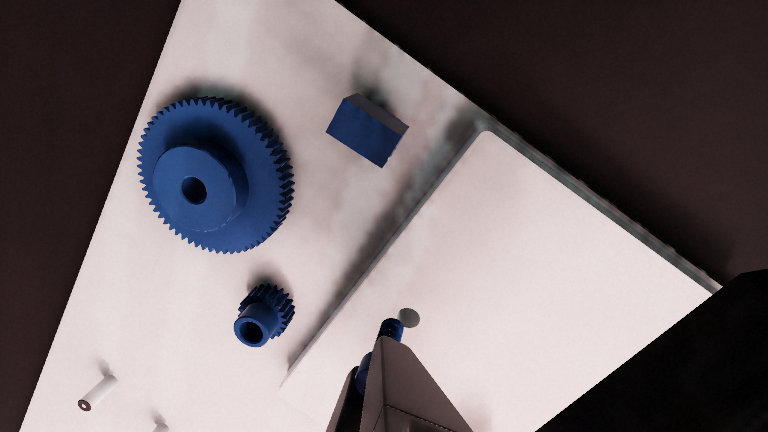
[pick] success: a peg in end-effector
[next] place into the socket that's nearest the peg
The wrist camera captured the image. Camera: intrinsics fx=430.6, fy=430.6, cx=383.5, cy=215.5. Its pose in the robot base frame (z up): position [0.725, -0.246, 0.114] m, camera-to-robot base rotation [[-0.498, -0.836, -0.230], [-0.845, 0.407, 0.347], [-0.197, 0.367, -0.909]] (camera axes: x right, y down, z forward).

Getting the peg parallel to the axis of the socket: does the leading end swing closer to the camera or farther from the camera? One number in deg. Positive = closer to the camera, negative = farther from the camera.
0.0

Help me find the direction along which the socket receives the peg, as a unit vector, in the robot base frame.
[0.00, 0.00, -1.00]

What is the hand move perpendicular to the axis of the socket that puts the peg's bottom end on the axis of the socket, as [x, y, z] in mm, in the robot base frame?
[-8.1, 1.0, 0.0]

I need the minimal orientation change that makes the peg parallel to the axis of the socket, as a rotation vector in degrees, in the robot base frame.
[0, 0, 0]

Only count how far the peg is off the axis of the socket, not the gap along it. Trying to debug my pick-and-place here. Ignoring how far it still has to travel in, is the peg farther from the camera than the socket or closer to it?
Closer

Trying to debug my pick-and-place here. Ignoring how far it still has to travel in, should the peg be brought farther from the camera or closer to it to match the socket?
Farther
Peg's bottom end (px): (392, 327)
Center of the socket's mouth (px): (408, 318)
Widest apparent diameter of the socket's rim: 23 px
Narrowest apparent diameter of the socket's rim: 19 px
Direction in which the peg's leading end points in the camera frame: [0.19, -0.37, 0.91]
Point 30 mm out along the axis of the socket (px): (394, 371)
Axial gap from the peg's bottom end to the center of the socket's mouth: 16.7 mm
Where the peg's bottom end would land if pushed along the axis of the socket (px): (400, 300)
